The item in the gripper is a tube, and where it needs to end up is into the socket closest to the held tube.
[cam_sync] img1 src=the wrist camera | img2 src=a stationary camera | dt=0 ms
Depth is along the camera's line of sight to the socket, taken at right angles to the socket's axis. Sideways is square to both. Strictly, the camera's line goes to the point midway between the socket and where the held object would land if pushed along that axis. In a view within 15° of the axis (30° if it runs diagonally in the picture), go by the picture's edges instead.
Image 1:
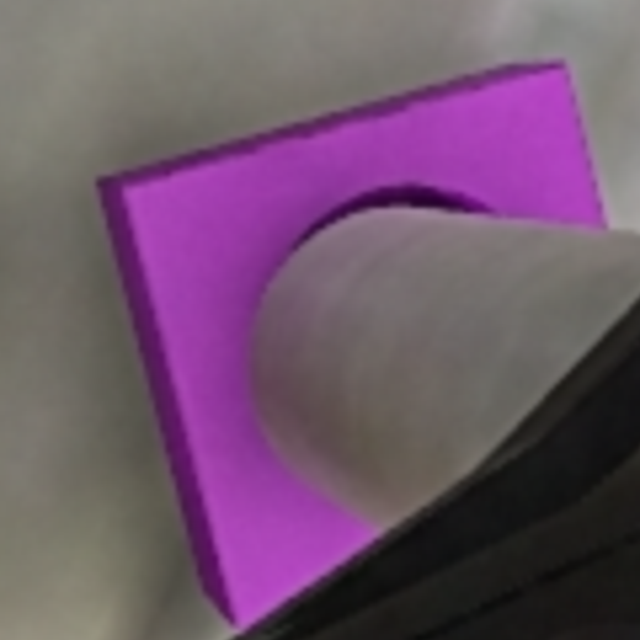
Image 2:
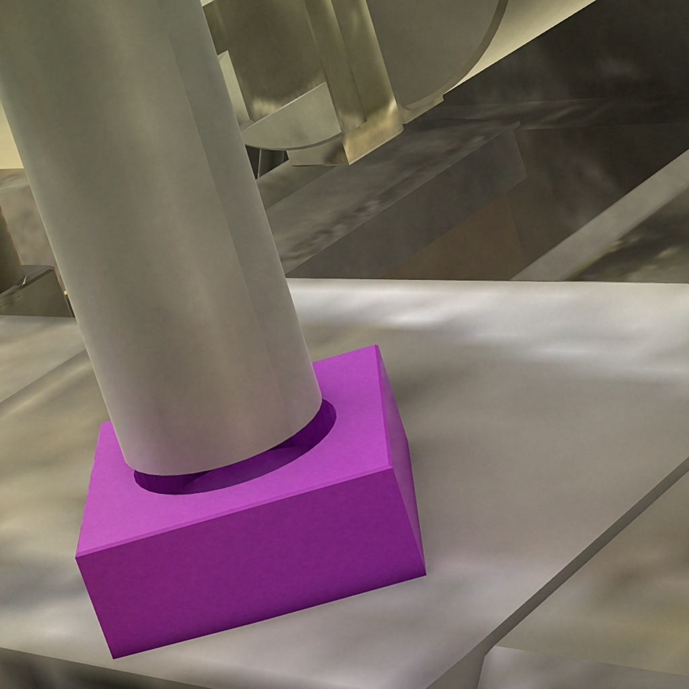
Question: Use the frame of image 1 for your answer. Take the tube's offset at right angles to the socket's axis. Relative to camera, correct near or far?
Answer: Far
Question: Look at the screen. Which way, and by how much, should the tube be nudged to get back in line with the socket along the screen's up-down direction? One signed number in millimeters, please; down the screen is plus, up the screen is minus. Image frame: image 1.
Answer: -3.9 mm
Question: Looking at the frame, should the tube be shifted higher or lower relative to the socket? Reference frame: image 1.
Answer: Higher
